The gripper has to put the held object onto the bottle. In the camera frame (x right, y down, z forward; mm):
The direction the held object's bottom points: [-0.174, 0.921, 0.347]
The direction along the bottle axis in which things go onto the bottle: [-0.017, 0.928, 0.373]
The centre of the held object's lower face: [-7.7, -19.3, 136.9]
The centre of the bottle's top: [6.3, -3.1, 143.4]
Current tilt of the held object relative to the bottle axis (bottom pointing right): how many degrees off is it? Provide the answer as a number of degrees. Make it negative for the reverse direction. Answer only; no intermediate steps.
-9
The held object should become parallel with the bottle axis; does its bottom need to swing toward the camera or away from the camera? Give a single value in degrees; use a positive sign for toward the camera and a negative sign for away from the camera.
-1
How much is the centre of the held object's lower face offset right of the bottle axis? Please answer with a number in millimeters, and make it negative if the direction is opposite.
-14.3
